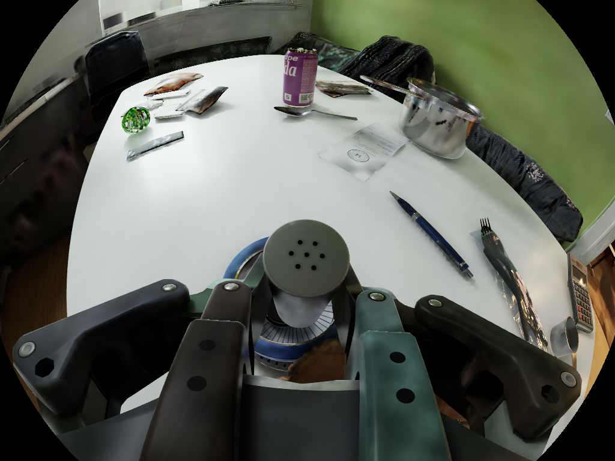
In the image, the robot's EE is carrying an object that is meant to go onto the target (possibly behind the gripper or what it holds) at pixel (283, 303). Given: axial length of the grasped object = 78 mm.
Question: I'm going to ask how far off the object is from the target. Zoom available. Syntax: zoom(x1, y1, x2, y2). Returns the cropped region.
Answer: zoom(240, 200, 430, 390)
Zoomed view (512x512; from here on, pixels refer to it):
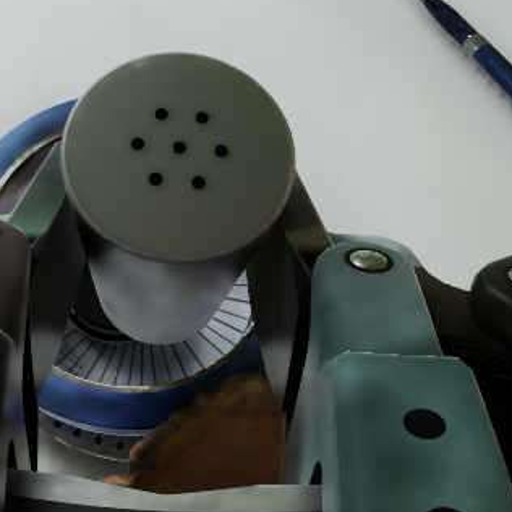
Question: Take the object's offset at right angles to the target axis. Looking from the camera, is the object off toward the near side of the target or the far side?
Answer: Near side
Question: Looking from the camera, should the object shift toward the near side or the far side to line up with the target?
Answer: Far side
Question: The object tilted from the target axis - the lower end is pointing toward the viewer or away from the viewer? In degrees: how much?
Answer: Away, 5°
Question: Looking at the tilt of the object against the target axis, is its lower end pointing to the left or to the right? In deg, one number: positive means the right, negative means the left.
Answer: +1
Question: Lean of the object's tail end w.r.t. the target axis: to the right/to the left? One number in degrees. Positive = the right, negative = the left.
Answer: -1
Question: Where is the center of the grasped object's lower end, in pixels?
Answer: [160, 283]
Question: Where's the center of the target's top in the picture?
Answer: [116, 277]
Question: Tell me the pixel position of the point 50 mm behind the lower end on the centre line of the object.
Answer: [169, 218]
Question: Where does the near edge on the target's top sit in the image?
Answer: [111, 330]
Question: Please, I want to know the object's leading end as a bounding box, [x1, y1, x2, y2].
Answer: [97, 224, 222, 344]
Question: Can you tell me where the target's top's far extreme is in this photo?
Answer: [120, 228]
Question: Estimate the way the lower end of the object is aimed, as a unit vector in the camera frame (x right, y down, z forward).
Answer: [-0.07, 0.53, 0.84]
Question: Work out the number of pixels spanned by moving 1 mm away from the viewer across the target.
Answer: 3.4
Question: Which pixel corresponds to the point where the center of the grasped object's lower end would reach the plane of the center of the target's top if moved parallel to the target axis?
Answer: [157, 297]
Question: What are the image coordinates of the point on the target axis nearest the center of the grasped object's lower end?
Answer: [115, 262]
